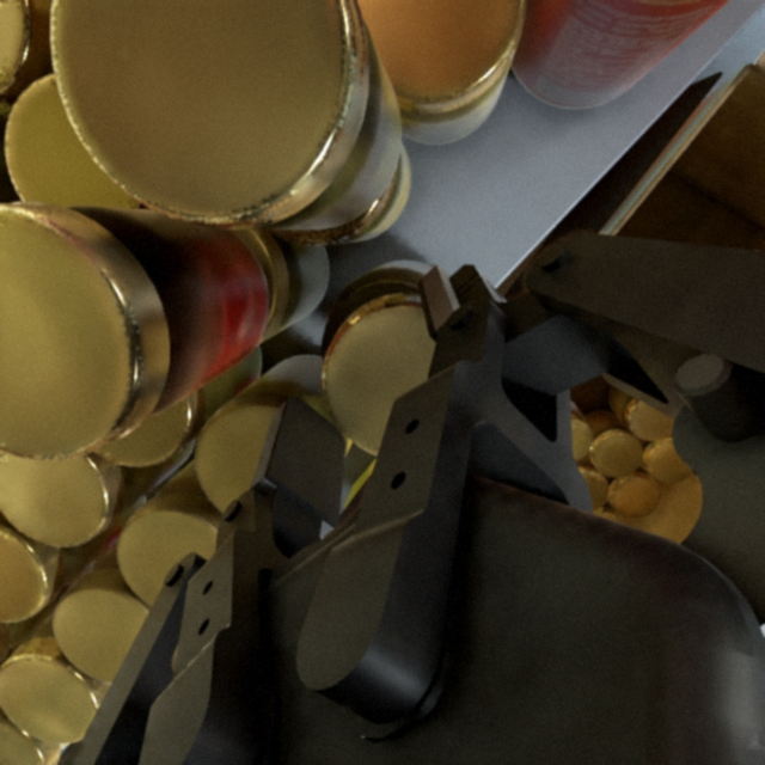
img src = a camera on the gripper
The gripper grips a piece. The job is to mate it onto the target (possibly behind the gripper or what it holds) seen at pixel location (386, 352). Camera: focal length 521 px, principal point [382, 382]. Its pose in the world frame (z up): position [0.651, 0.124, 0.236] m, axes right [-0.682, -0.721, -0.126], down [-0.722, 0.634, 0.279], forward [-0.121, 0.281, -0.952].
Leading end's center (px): [408, 375]
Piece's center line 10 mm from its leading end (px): [405, 387]
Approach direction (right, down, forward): [0.13, -0.28, 0.95]
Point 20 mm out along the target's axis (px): [378, 368]

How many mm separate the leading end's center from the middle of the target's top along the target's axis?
Unclear when looking along the axis: roughly 0 to 13 mm. A look from the side would settle it.
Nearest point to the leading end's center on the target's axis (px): [382, 359]
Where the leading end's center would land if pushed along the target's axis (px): [410, 367]

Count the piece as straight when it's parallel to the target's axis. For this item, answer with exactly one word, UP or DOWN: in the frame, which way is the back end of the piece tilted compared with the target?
DOWN

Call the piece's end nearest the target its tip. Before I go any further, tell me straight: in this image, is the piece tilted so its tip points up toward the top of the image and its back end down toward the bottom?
Yes

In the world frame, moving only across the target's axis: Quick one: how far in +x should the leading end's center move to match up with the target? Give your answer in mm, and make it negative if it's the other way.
9

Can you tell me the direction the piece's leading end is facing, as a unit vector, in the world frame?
[0.03, -0.06, -1.00]

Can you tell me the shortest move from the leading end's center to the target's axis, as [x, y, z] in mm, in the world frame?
[9.0, 2.5, 0.0]

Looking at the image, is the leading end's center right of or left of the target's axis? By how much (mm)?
8 mm right

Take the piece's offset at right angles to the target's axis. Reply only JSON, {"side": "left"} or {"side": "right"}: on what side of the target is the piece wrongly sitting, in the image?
{"side": "right"}

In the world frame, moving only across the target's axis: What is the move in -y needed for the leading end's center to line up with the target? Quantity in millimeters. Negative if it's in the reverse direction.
-2

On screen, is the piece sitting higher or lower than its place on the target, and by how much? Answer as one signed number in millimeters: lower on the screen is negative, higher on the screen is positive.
-5 mm

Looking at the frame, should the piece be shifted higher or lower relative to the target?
Higher

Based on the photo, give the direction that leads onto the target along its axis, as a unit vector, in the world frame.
[0.00, 0.00, -1.00]

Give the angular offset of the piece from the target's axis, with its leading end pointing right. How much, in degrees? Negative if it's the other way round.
1.2
